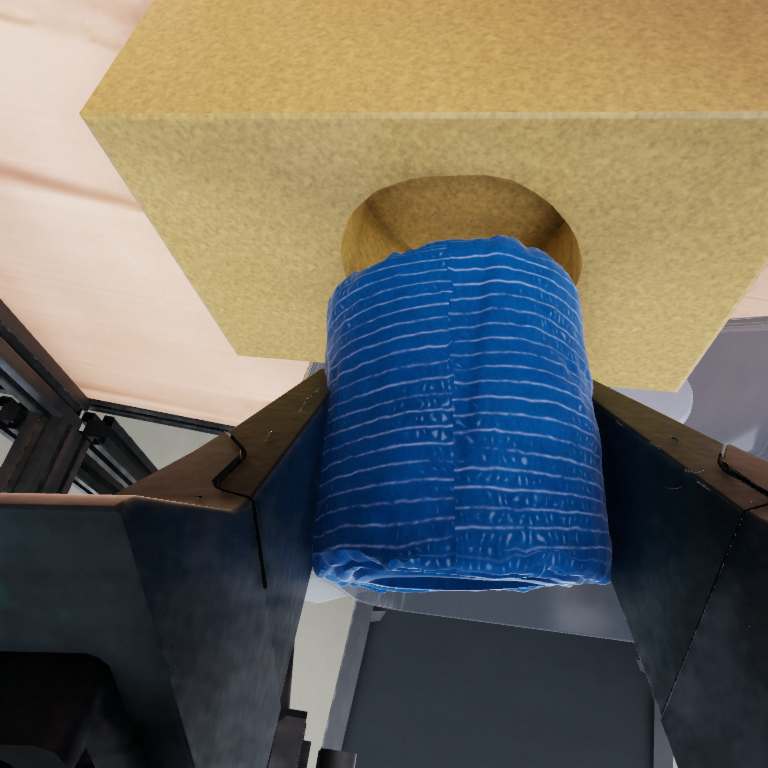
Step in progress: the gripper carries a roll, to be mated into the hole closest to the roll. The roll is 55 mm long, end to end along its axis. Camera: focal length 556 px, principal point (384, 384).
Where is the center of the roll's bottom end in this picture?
(449, 302)
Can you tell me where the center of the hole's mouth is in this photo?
(454, 268)
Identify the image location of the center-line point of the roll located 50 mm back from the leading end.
(455, 557)
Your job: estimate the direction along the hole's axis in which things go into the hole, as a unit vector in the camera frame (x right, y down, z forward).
[0.17, -0.87, 0.47]
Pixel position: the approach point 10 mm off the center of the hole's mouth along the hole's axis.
(449, 305)
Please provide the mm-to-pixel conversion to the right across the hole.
4.7
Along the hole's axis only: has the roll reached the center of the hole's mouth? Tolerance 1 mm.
No
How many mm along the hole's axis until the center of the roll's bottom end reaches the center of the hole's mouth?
10.5 mm
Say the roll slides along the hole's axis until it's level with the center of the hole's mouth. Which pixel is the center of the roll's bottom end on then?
(455, 262)
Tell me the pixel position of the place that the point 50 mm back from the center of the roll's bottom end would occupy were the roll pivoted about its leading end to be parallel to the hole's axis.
(414, 548)
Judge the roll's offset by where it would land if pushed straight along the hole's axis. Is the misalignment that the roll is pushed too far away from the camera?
No
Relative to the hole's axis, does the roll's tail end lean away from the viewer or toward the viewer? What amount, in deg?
Away, 6°
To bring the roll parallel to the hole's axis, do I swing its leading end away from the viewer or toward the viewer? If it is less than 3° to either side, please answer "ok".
Away
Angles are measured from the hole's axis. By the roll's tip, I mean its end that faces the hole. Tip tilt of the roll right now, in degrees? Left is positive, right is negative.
+8°
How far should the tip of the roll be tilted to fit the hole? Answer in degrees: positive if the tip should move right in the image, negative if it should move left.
+8°
